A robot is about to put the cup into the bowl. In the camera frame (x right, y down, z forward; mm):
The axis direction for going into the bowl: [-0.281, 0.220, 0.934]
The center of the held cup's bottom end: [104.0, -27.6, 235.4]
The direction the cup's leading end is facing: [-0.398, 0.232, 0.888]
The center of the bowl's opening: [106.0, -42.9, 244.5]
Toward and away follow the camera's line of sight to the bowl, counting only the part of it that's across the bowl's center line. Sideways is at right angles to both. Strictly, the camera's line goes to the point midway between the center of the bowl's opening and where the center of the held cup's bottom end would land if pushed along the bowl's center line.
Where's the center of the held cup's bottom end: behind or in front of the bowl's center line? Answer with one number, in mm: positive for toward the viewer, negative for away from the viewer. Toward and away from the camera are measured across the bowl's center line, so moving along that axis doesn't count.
11.1
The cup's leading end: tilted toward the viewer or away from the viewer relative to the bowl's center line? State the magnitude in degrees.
7 degrees toward
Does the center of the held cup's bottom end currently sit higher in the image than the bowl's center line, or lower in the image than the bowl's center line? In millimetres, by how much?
13.4 mm lower
